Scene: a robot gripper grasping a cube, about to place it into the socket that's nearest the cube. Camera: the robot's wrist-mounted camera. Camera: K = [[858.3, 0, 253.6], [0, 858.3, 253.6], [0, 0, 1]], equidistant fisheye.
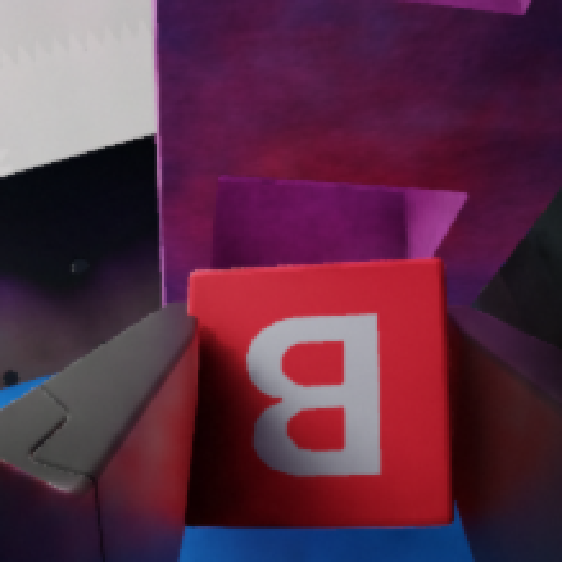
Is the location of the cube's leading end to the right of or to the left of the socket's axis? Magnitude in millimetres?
right, 0.2 mm

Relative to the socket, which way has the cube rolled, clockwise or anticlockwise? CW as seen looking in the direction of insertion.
anticlockwise

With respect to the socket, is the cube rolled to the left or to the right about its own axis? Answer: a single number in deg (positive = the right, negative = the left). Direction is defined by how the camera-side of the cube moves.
-16

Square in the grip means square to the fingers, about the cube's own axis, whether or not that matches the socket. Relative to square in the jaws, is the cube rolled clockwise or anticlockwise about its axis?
anticlockwise

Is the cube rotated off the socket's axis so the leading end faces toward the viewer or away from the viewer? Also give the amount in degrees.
toward, 7 degrees

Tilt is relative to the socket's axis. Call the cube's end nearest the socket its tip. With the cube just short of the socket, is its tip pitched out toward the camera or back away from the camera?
Out toward the camera

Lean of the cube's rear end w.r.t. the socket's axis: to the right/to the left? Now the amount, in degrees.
0 degrees

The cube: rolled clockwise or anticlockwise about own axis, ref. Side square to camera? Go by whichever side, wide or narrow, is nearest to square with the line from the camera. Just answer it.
anticlockwise

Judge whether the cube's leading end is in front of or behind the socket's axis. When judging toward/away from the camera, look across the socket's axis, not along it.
in front

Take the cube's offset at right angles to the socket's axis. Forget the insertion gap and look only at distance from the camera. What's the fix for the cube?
Move it away from the camera.

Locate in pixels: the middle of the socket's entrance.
[327, 241]

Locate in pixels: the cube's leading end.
[329, 297]

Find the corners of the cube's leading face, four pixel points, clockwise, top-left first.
[187, 269], [444, 255], [443, 319], [242, 328]

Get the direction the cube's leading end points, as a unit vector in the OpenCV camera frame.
[0.01, -0.95, 0.32]

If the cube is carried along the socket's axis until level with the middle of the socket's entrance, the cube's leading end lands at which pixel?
[328, 233]

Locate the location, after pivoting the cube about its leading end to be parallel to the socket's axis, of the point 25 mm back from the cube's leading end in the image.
[329, 487]
